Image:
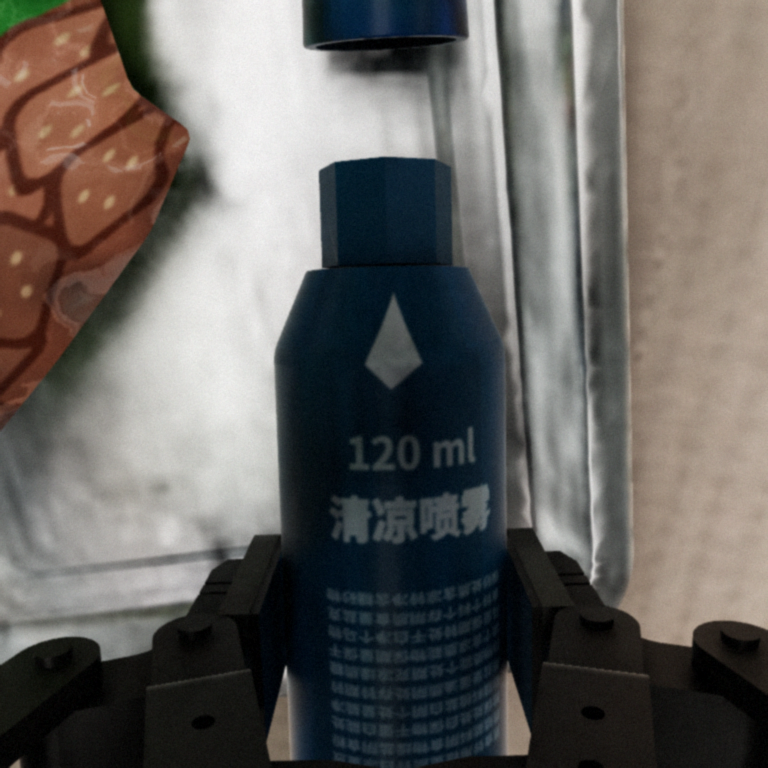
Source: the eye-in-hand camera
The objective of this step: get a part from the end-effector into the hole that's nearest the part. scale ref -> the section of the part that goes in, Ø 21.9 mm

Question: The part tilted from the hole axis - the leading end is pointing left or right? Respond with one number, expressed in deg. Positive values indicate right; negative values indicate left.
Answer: 1.4
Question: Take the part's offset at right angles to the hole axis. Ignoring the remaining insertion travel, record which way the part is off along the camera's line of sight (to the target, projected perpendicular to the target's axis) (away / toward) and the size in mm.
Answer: Toward, 6.1 mm
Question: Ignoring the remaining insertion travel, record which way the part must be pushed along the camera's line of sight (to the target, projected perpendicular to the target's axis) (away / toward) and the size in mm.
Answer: Away, 6.1 mm
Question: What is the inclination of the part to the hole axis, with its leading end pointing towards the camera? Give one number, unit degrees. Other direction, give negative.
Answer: -13.6
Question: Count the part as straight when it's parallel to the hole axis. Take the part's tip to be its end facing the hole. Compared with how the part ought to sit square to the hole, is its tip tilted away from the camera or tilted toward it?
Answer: Away from the camera
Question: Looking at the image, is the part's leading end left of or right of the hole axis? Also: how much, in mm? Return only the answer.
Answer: 1.3 mm left
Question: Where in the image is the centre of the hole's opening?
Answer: [386, 44]
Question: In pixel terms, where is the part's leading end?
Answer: [384, 168]
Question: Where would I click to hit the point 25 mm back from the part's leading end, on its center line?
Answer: [388, 309]
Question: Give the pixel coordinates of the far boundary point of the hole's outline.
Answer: [385, 49]
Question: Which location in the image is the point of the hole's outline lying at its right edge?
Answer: [456, 40]
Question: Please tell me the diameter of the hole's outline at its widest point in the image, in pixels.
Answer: 140
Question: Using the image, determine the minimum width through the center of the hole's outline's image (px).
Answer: 11
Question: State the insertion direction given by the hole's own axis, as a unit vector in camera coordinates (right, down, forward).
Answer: [-0.05, -0.94, -0.34]
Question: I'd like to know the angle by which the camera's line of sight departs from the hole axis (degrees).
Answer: 85.8
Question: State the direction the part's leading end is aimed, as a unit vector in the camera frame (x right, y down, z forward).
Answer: [-0.02, -0.99, -0.11]
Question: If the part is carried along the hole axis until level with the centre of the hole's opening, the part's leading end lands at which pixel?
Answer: [378, 41]
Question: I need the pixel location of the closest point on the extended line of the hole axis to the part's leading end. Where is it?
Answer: [391, 165]
